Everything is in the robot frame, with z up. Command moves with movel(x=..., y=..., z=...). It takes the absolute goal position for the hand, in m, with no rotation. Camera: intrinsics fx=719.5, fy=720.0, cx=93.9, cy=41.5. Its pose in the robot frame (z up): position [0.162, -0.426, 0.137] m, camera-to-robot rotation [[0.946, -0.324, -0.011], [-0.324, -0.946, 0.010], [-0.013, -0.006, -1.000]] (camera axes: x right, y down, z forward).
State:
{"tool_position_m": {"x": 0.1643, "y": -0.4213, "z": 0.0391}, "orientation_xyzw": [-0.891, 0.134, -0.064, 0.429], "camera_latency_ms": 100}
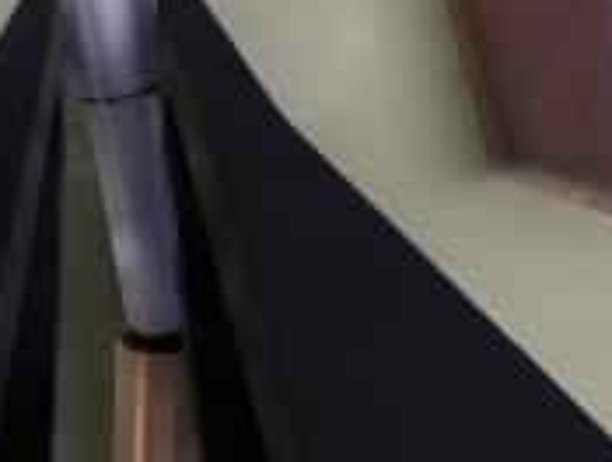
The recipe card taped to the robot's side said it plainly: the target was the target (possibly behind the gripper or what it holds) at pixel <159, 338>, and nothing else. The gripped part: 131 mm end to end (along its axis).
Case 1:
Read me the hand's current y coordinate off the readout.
-0.4213 m
